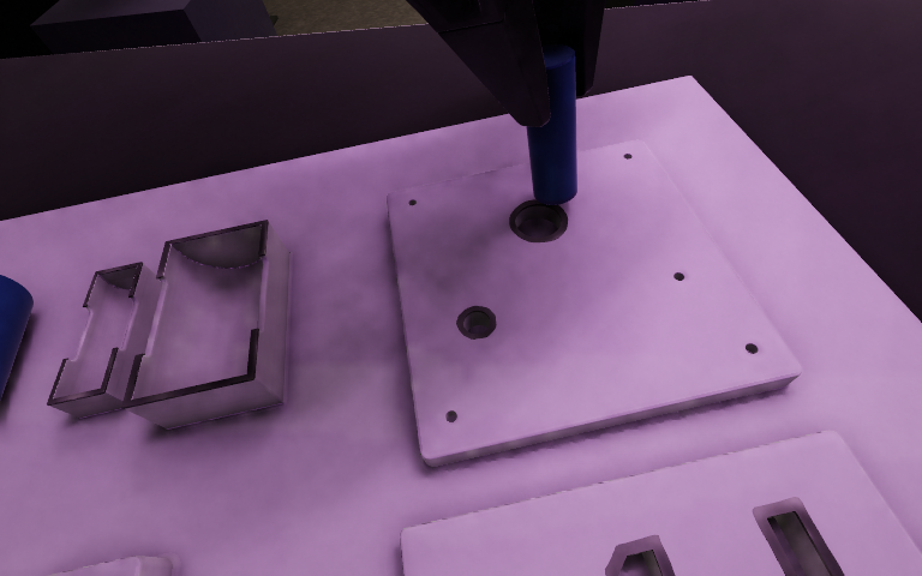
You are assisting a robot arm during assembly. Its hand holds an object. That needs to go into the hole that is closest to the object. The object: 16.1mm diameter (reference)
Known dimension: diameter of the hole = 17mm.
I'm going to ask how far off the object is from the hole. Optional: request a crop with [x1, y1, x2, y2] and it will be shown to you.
[460, 20, 730, 290]
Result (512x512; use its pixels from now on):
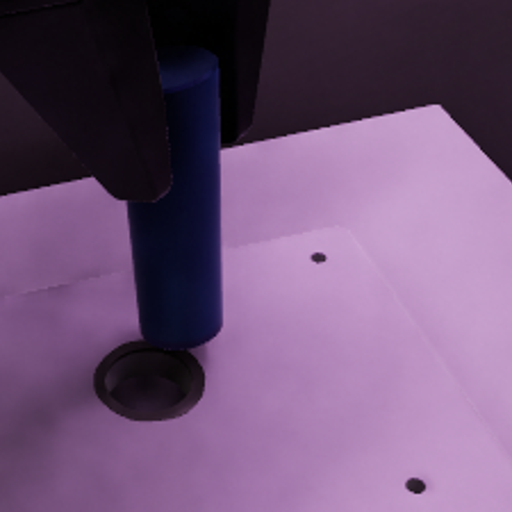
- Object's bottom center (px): (181, 325)
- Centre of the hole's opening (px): (148, 379)
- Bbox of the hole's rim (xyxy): [105, 348, 192, 411]
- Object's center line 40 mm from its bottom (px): (168, 127)
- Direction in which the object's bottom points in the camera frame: [0.21, 0.65, 0.73]
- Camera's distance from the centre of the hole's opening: 17.2 cm

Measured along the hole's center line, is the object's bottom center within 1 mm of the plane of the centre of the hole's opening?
No
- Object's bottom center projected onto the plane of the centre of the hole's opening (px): (178, 349)

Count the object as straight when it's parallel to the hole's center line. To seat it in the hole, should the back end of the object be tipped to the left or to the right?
right

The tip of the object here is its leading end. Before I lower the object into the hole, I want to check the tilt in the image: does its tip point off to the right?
Yes

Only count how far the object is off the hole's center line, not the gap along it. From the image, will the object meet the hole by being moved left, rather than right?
Yes

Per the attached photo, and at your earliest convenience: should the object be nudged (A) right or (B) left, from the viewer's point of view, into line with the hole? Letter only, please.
B

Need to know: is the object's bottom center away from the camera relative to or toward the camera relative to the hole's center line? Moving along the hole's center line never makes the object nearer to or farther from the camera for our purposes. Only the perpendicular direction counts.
Away

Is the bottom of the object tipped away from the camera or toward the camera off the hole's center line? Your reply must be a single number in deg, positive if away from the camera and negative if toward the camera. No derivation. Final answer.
-6

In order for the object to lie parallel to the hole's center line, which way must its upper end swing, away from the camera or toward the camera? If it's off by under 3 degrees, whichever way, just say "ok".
Toward
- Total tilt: 9 degrees
